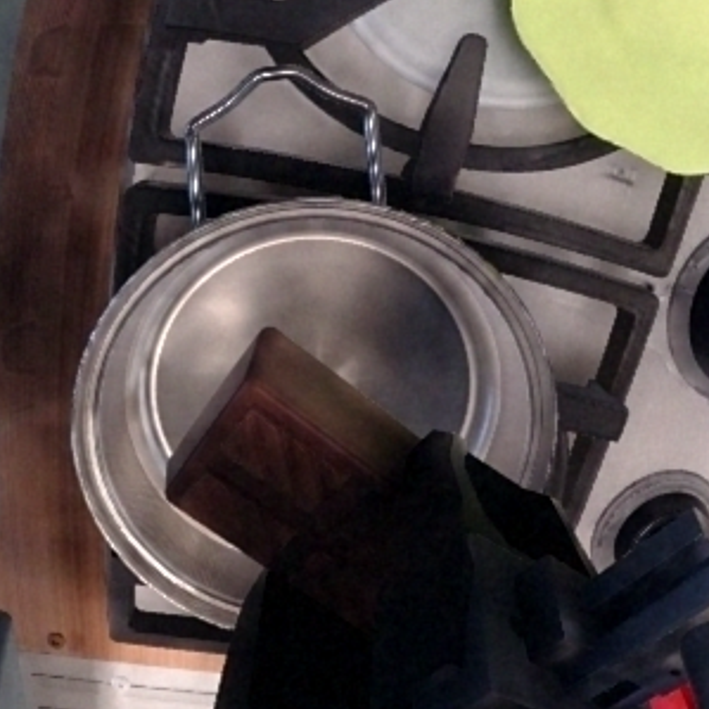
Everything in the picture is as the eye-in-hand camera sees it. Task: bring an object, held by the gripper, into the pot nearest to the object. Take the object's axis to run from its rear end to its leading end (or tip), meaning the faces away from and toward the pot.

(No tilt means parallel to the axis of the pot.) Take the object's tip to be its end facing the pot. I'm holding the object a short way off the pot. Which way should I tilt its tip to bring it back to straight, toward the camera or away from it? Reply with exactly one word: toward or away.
away
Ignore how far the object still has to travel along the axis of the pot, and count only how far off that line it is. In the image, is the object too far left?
No
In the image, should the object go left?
Yes
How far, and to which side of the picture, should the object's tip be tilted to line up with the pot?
15.7° to the left
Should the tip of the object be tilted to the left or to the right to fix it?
The tip should be tilted to the left.
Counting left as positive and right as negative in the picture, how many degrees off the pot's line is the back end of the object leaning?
15.7°
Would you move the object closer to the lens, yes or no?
Yes
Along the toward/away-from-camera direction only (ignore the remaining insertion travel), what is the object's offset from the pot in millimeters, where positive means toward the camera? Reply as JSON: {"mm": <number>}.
{"mm": -1.0}
